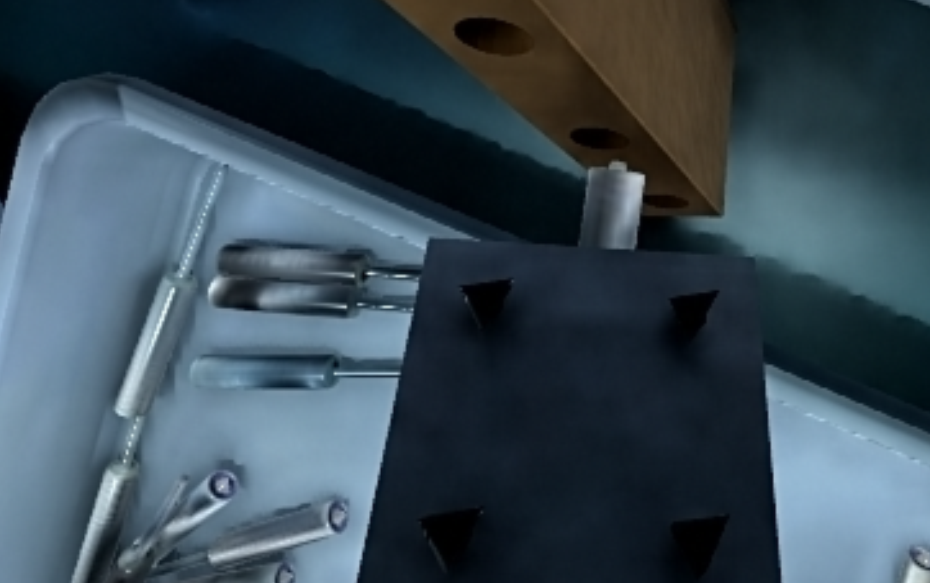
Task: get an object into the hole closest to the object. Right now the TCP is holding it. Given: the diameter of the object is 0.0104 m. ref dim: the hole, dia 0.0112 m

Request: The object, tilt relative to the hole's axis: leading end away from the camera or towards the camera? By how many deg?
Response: 14.5 deg towards

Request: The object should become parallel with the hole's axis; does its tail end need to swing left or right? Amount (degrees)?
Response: 0.6 deg right

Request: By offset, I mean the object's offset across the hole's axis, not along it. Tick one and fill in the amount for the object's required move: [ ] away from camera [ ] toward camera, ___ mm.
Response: Toward camera, 4 mm

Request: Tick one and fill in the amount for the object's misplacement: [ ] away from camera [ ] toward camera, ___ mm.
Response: Away from camera, 4 mm
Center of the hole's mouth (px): (599,139)
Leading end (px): (618,161)
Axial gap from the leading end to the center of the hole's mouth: 2 mm
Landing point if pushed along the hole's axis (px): (620,149)
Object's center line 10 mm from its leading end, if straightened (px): (612,212)
